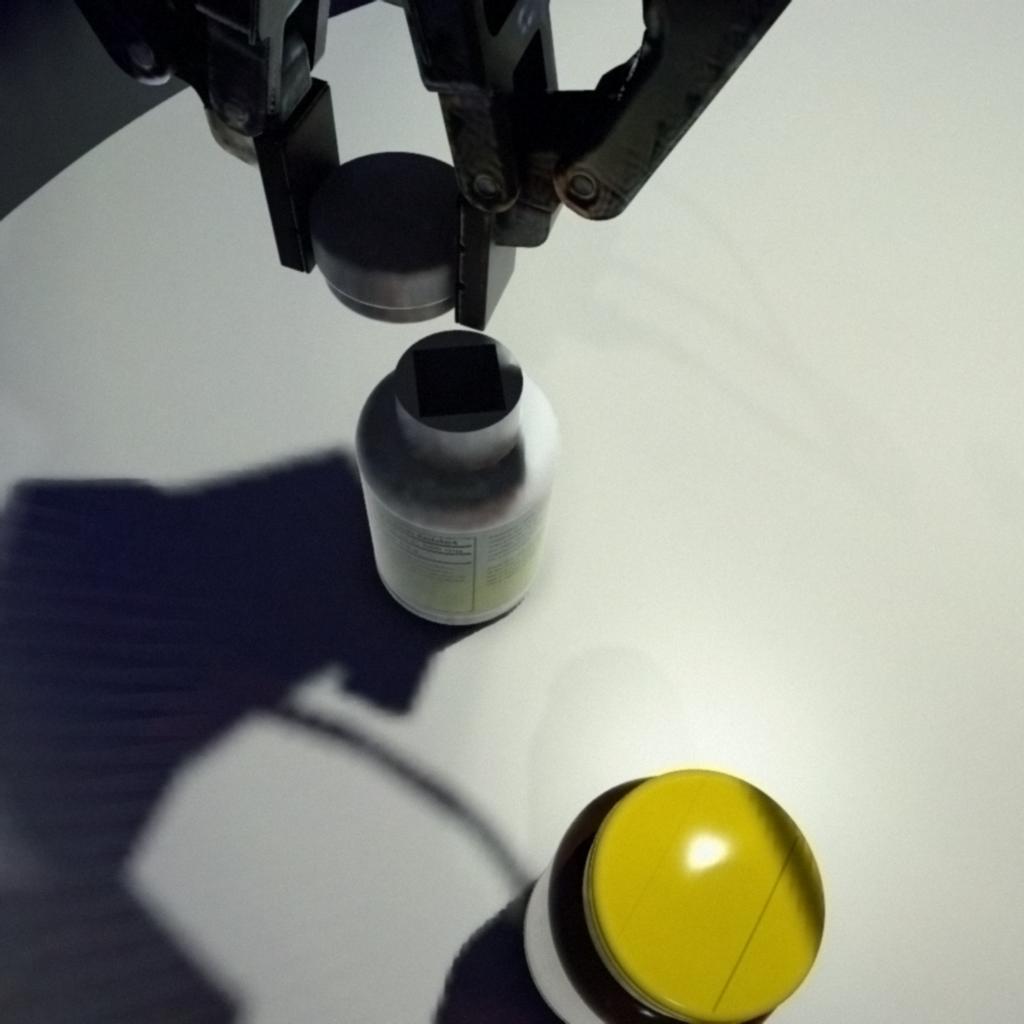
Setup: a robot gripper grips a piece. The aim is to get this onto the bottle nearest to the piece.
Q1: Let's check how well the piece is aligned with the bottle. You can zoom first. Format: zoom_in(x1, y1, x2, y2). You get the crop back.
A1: zoom_in(250, 210, 610, 570)
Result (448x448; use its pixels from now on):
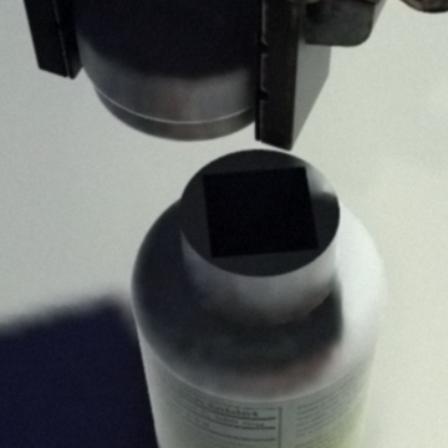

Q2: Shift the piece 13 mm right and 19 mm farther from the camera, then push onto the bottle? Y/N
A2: No. That move goes the wrong way. Shift the piece 13 mm right and 19 mm closer to the camera. Then guide it straight on.
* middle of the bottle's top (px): (259, 210)
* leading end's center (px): (187, 69)
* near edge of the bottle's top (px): (263, 277)
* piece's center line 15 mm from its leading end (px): (184, 7)
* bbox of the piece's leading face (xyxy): [90, 2, 282, 141]
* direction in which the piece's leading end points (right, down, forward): [-0.07, 0.50, 0.86]
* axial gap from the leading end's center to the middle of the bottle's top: 19 mm
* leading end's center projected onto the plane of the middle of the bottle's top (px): (192, 138)
